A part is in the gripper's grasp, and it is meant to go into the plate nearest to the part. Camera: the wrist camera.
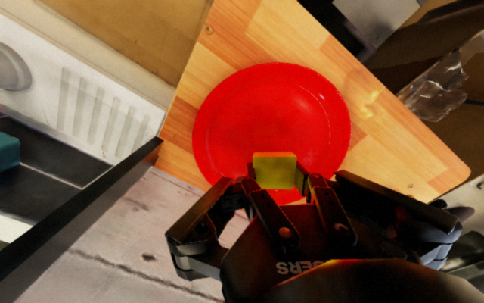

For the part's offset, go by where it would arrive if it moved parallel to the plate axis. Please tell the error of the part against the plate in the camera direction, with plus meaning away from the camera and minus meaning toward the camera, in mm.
+14.0 mm
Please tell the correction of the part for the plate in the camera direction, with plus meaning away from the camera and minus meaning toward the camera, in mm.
-14.0 mm
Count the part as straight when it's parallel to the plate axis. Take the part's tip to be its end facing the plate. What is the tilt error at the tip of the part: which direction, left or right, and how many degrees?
Right, 5.3°
